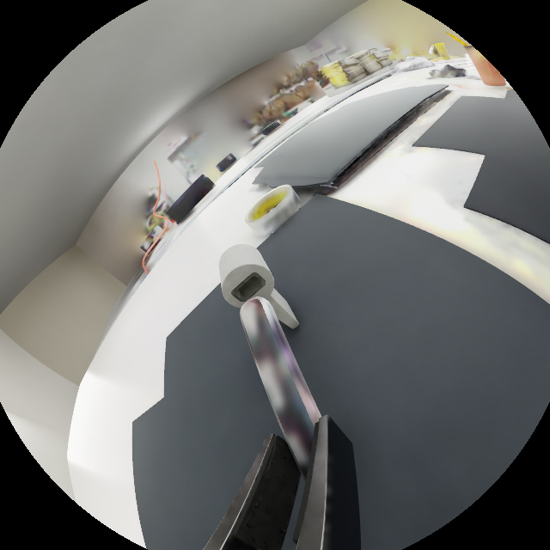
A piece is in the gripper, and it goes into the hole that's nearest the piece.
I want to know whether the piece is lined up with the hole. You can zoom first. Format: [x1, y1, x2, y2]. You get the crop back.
[170, 230, 350, 410]
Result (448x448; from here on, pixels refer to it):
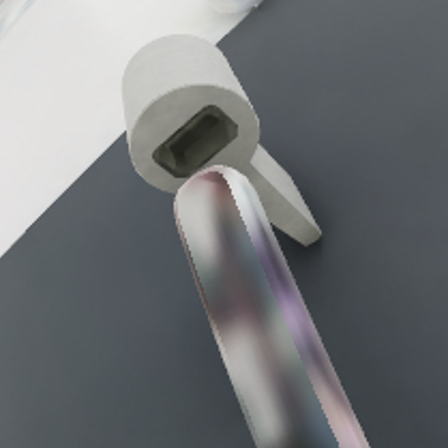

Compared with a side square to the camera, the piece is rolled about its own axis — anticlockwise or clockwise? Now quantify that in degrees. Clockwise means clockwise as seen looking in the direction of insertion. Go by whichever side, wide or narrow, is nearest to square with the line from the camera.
25.5° anticlockwise

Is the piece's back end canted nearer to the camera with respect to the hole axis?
No

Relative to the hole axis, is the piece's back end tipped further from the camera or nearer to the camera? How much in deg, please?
18.5° further

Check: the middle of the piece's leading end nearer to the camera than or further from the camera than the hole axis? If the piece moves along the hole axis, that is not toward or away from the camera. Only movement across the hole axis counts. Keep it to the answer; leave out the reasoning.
Nearer

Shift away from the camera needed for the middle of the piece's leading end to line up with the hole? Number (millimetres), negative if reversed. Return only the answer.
+7

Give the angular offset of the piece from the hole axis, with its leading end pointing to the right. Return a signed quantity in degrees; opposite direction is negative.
-1.1

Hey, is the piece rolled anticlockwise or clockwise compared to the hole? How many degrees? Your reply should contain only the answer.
0.2° clockwise

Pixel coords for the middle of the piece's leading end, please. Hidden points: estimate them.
[205, 178]

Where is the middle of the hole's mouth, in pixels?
[196, 143]

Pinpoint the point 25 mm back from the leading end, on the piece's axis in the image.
[241, 273]

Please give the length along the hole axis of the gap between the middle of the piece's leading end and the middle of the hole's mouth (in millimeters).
24

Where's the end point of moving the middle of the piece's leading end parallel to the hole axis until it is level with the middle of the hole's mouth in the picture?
[186, 123]

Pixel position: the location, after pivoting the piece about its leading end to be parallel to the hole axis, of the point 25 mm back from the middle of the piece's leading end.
[231, 255]

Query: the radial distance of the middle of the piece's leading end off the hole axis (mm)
7
